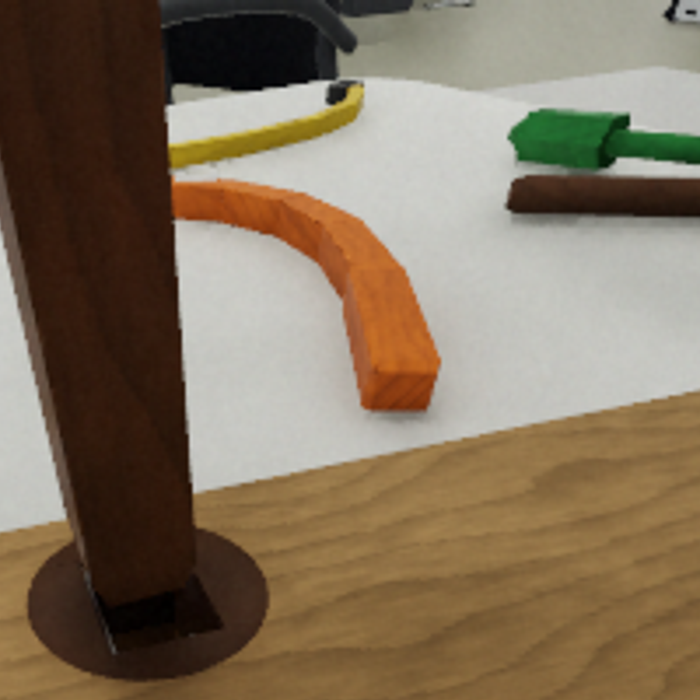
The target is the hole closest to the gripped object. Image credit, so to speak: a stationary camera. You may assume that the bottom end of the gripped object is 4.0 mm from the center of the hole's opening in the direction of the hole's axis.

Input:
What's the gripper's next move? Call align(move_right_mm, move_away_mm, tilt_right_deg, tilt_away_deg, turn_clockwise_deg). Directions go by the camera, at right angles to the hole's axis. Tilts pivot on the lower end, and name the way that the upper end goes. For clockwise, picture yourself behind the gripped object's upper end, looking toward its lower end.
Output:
align(1.5, -0.2, 4, 0, 0)
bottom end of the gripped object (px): (131, 564)
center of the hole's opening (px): (146, 592)
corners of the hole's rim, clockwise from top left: (81, 562), (175, 543), (218, 626), (113, 649)
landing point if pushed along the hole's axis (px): (133, 592)
